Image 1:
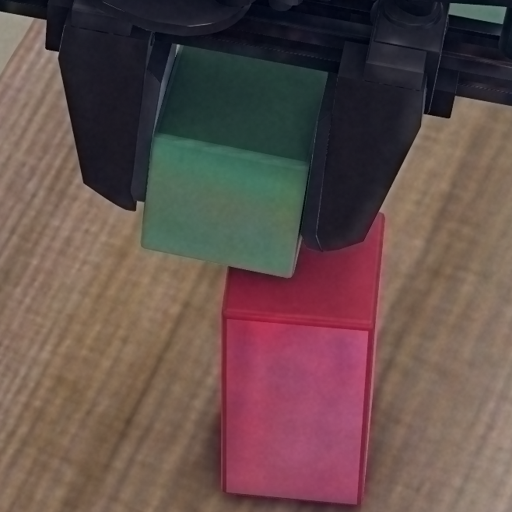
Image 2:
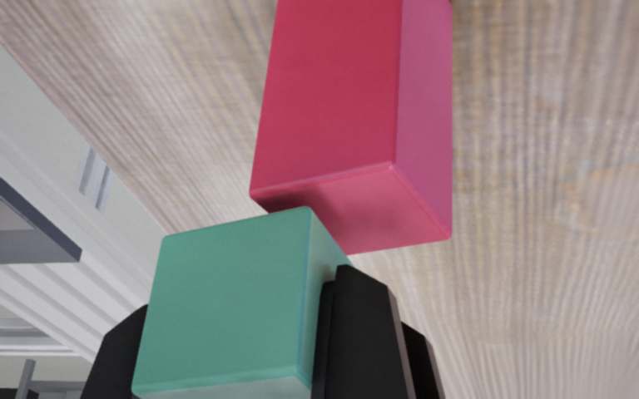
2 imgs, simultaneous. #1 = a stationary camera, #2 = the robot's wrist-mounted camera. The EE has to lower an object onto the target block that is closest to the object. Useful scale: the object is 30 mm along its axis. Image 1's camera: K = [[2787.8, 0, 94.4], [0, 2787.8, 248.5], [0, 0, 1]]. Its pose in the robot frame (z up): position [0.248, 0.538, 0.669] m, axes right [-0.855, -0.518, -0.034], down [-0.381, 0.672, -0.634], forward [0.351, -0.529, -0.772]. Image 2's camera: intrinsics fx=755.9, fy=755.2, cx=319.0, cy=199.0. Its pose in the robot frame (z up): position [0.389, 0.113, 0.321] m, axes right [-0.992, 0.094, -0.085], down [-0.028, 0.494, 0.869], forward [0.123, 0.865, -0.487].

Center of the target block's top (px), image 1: [304, 260]
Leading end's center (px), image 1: [229, 212]
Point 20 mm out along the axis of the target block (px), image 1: [307, 192]
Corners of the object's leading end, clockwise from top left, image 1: [169, 145], [317, 174], [292, 281], [138, 250]
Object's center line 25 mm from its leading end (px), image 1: [242, 117]
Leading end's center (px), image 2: [269, 260]
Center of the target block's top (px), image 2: [352, 220]
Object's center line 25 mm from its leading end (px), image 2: [256, 388]
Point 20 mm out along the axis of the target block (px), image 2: [345, 321]
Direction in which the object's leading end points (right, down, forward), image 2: [0.05, -0.81, 0.59]
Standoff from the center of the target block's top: 7.8 mm
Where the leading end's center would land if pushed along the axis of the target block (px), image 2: [274, 223]
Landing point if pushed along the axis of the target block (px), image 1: [229, 238]
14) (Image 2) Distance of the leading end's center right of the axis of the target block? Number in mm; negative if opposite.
-14.6
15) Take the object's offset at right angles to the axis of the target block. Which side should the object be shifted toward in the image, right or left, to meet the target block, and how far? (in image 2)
Right, 14.6 mm
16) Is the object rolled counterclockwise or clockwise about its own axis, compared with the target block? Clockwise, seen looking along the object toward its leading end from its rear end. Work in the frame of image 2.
Clockwise
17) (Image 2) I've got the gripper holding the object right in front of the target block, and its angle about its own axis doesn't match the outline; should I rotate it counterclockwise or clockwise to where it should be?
Rotate it 4.8° counterclockwise.
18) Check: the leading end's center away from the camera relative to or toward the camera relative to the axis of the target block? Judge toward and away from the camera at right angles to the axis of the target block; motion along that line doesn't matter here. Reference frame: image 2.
Away
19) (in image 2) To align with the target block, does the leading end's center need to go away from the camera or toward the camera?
Toward
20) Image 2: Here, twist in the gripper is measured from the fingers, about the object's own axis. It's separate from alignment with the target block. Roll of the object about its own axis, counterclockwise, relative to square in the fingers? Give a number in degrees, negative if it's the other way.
-0.7
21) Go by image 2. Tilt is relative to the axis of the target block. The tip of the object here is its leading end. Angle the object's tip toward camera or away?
toward
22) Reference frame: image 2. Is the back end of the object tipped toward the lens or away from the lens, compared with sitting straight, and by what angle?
Toward the lens, 6.8°
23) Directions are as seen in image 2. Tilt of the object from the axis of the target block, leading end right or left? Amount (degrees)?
Left, 1.5°
